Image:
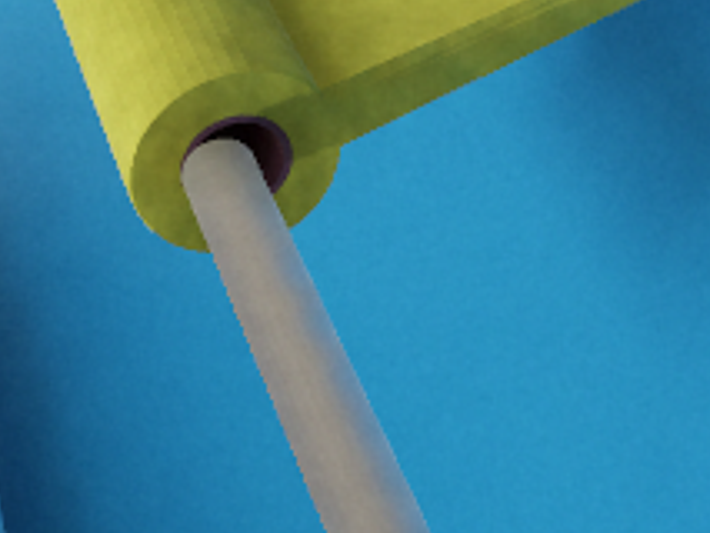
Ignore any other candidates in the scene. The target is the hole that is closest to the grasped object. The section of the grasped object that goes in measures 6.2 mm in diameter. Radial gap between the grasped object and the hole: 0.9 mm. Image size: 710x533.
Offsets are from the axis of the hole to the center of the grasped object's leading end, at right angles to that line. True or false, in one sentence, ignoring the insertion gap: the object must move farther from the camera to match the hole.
True, it must move farther from the camera.
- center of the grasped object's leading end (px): (216, 167)
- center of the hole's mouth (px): (236, 164)
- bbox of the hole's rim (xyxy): [188, 122, 284, 205]
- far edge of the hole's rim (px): (253, 200)
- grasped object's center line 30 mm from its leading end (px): (332, 429)
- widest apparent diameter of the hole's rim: 99 px
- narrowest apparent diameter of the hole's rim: 79 px
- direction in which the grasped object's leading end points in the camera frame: [-0.27, -0.47, 0.84]
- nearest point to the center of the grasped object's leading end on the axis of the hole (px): (241, 174)
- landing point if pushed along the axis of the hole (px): (212, 157)
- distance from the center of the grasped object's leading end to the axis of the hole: 2.3 mm
